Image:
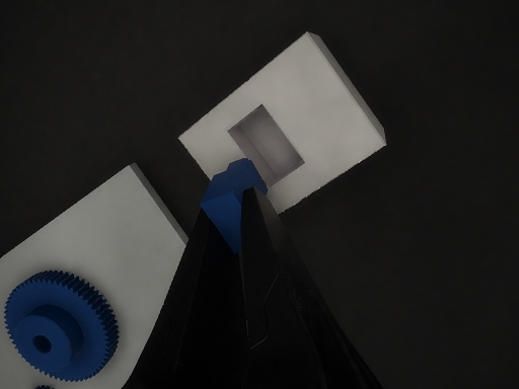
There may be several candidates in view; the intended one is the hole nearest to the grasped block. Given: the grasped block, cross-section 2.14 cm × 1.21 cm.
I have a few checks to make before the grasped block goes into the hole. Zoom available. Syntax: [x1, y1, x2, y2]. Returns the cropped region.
[110, 70, 380, 340]
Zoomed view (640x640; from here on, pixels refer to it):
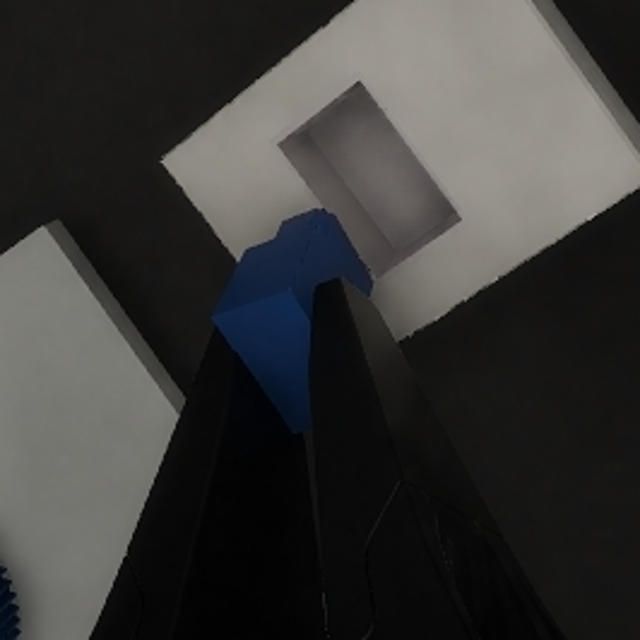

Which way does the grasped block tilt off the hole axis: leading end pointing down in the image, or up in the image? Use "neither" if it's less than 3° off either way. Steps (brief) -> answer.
Leading end at (332, 257)
20 mm back along its center line: (302, 335)
If it were straight, that would be at (294, 295)
The difference has a component of 41.4 px down in the image
At about 7.03 px/mm, that's 41.4 / 7.03 = 5.9 mm
Its tail end leans asin(5.9 / 20) = 17° that way, so its leading end points up in the image
Answer: up

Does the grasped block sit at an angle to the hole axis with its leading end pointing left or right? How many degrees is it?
2° left

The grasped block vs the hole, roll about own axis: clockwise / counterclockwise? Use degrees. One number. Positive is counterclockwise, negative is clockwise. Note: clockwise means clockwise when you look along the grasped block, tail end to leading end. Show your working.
Across its leading end, its midline runs from (305, 211) to (357, 300)
Matched to the hole, that would run from (294, 217) to (368, 295)
So it's rolled about 14° clockwise
Answer: -14

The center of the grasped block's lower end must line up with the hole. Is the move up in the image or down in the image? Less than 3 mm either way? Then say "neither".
up

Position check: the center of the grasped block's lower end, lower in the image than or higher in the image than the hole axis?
lower

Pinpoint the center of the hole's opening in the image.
(368, 181)

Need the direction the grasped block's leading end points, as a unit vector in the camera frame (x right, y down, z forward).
[0.18, -0.56, 0.81]
